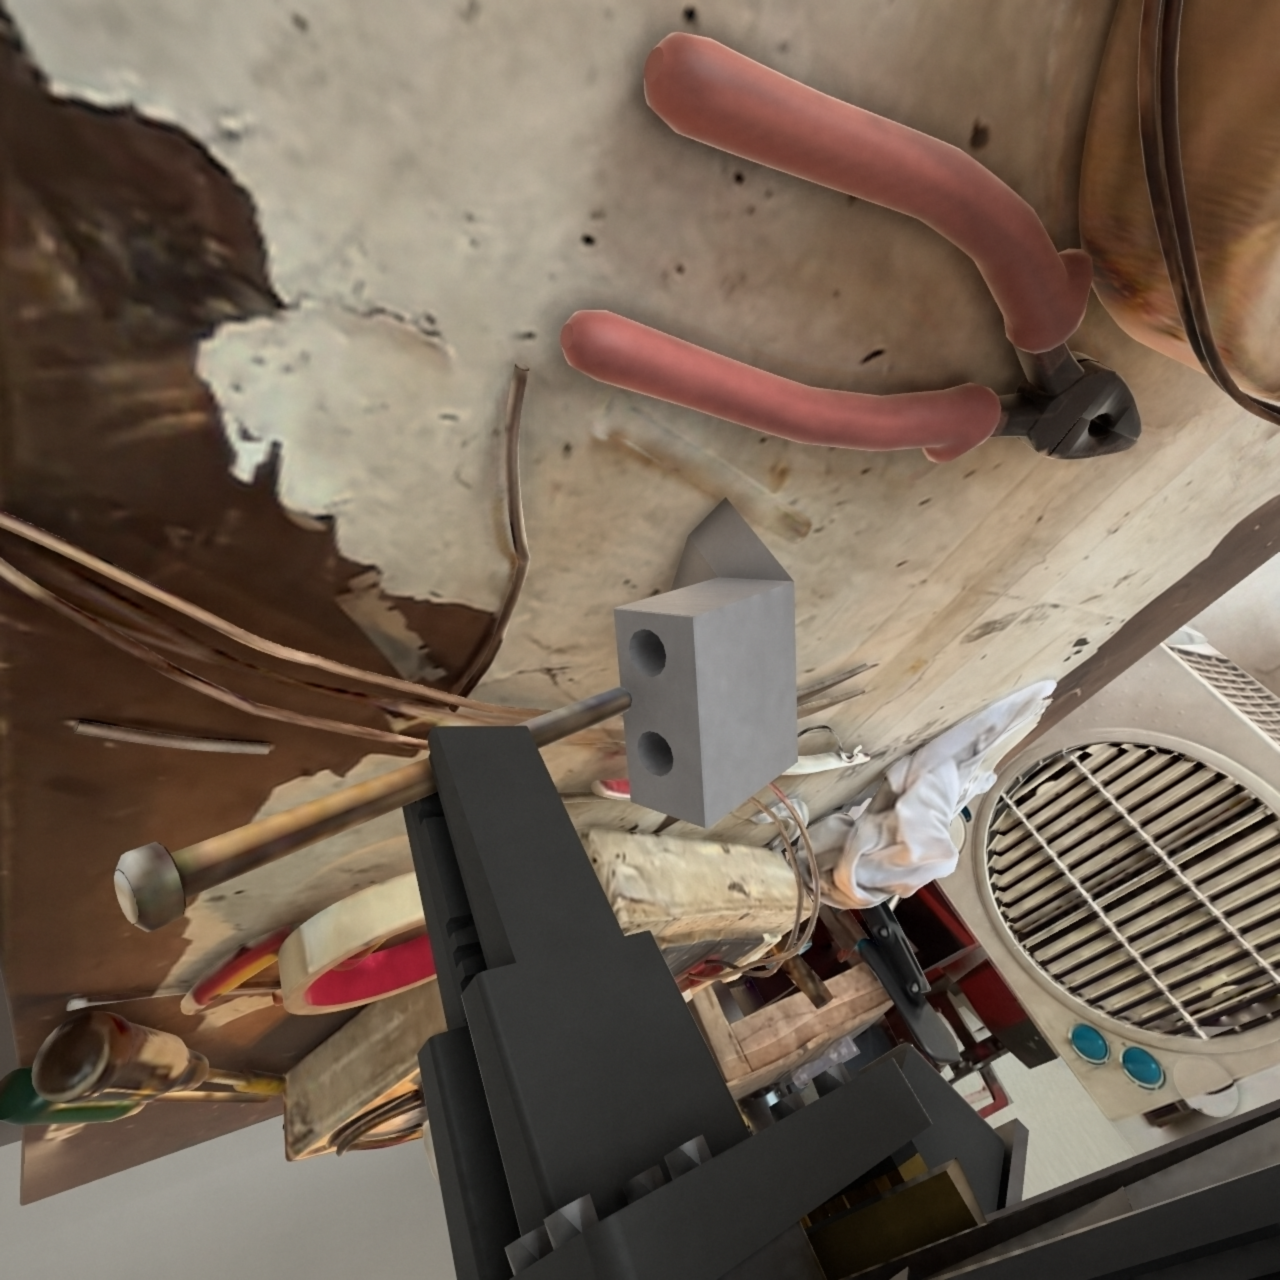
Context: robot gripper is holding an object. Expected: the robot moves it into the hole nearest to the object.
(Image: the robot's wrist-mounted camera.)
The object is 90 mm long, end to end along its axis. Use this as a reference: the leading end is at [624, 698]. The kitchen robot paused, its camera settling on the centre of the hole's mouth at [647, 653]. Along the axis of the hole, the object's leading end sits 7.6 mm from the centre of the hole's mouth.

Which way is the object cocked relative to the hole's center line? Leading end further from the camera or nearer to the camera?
further
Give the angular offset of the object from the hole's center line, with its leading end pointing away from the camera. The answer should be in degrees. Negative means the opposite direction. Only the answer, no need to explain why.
+6.4
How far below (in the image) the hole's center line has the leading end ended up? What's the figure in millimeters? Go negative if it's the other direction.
+7.1
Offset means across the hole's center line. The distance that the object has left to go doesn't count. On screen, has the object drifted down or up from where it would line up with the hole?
Down
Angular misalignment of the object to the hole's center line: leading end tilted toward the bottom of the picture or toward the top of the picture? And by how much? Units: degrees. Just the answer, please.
1.5° down
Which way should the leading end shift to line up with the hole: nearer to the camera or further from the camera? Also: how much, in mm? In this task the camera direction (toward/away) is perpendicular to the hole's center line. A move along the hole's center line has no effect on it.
4.0 mm nearer
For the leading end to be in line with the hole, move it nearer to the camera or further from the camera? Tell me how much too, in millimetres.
4.0 mm nearer
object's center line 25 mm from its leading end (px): [542, 731]
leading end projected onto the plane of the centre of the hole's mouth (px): [647, 688]
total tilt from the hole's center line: 6.6°
